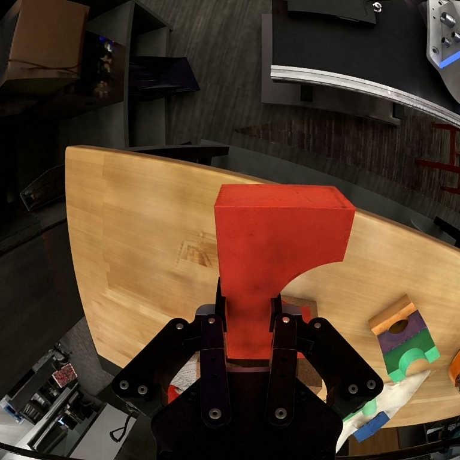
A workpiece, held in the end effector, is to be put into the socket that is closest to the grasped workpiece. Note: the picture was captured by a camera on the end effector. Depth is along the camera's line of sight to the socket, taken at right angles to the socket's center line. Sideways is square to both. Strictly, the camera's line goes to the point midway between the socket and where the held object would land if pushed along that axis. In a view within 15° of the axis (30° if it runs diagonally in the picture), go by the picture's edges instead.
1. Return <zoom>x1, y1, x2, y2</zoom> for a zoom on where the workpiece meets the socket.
<zoom>190, 140, 450, 400</zoom>
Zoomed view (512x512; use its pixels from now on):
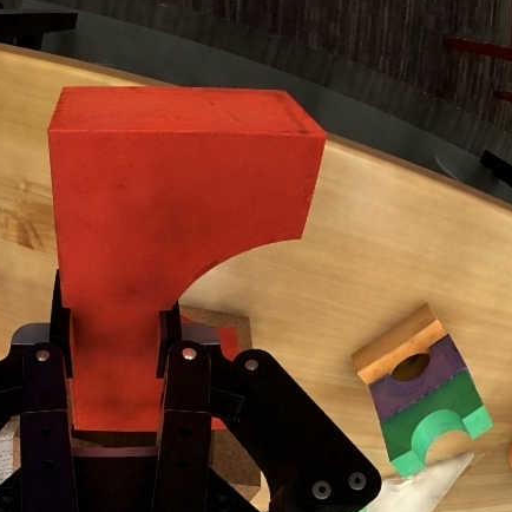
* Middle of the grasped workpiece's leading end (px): (152, 400)
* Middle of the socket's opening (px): (144, 424)
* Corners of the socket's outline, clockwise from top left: (82, 382), (215, 409), (213, 466), (63, 435)
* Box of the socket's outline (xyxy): [63, 382, 215, 466]
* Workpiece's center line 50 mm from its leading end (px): (162, 337)
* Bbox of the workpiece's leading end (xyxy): [74, 369, 230, 430]
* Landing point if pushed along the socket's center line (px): (144, 423)
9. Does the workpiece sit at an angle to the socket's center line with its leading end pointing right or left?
Right
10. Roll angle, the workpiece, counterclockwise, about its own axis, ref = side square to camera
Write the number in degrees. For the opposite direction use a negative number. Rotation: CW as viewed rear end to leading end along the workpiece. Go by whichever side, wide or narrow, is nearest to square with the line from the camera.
9
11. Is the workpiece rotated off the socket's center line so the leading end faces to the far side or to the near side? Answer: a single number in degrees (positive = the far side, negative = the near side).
10
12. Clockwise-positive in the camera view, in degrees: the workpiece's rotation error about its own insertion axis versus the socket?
-10°
